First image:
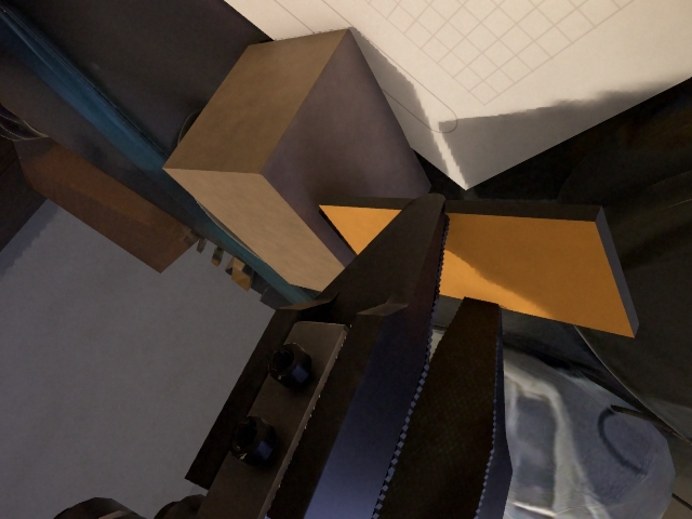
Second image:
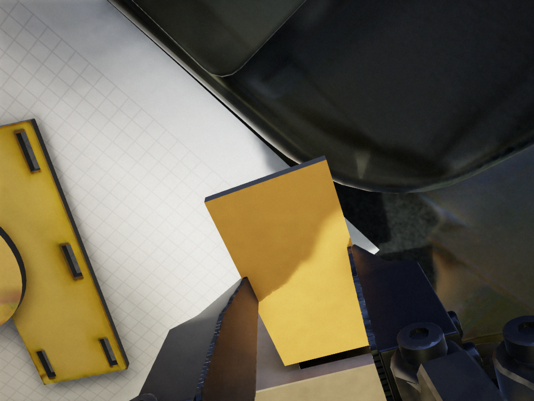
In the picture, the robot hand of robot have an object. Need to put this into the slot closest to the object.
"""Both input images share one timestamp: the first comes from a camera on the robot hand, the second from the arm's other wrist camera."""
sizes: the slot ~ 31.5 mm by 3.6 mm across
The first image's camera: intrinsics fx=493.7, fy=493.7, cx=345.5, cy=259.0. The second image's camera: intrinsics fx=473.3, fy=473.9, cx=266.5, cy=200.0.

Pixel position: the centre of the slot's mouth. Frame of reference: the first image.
(351, 242)
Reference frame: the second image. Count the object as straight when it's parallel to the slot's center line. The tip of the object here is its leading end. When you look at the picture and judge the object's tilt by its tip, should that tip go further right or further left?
The tip should go further left.
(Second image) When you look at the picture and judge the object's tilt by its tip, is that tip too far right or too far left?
The tip is too far right.
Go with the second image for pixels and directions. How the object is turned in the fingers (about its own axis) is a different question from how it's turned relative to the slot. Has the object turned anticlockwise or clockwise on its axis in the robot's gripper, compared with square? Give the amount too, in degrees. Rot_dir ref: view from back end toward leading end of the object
2° anticlockwise
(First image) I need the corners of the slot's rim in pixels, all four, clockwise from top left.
(324, 200), (378, 267), (373, 278), (318, 212)
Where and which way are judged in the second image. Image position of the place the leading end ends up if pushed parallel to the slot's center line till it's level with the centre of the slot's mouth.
(335, 361)
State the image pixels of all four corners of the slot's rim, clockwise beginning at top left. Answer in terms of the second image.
(298, 361), (395, 338), (399, 346), (300, 369)
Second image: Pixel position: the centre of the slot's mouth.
(348, 353)
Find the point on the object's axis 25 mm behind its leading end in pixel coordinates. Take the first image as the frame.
(433, 253)
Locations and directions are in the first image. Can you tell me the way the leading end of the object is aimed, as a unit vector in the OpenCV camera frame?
[-0.69, -0.13, 0.71]
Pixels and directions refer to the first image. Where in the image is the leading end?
(351, 240)
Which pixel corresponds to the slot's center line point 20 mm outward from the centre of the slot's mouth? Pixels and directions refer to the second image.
(337, 301)
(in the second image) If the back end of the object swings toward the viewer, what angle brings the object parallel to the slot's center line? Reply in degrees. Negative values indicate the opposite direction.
-4
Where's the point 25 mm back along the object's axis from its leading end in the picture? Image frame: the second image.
(308, 289)
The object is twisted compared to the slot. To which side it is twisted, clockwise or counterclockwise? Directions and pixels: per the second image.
Clockwise
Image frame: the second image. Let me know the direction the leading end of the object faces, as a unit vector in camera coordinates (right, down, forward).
[0.33, 0.84, 0.43]
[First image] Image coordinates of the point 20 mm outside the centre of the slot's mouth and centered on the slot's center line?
(418, 252)
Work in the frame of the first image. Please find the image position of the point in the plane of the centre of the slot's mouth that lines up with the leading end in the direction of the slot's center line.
(339, 238)
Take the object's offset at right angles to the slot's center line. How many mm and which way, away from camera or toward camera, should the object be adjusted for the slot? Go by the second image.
2 mm away from the camera.
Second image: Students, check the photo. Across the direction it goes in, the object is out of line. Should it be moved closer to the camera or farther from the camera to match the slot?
Farther
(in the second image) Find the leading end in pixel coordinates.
(333, 352)
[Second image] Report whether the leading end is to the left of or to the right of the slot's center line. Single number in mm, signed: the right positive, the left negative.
-4
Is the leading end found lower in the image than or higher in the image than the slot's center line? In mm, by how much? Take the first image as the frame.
0 mm
